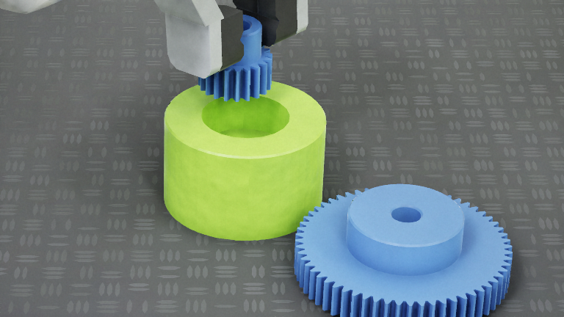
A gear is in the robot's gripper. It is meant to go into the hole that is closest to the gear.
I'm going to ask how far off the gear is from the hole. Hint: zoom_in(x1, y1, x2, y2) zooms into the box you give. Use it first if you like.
zoom_in(110, 0, 320, 210)
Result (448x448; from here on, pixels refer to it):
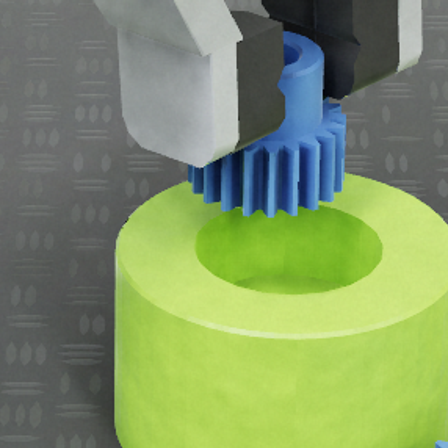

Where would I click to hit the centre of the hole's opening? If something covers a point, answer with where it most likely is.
[288, 247]

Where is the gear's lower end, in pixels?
[266, 180]

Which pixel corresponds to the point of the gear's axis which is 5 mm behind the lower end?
[266, 149]

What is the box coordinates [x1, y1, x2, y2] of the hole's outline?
[194, 201, 382, 294]

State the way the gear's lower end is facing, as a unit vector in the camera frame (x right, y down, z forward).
[-0.03, 0.86, 0.50]

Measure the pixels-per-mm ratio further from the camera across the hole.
3.5

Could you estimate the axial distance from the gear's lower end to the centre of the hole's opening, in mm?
6.4 mm

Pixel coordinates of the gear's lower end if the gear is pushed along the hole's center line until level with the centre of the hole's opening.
[264, 219]

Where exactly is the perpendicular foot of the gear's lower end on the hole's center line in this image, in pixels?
[289, 207]

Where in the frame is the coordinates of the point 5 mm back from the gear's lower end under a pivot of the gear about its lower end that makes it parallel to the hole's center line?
[266, 149]

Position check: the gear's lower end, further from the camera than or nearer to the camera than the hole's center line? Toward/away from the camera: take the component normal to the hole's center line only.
further

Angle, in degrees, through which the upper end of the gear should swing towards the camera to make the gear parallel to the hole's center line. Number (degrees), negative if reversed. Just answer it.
0

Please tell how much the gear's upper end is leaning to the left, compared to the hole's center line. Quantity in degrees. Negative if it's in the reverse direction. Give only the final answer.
0
